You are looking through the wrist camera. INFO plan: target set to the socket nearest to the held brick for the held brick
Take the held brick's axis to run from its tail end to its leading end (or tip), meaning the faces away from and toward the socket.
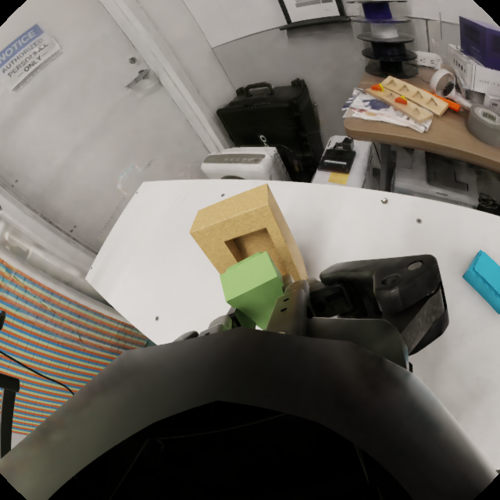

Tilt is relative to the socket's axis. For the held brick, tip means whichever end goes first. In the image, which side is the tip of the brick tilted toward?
Left
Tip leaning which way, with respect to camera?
Toward the camera.
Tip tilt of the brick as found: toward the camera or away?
As found, the tip is tilted 6° toward the camera.
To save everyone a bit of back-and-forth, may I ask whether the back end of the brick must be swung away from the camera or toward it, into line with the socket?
Toward
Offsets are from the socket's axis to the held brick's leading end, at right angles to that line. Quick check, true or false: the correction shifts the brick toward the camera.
False
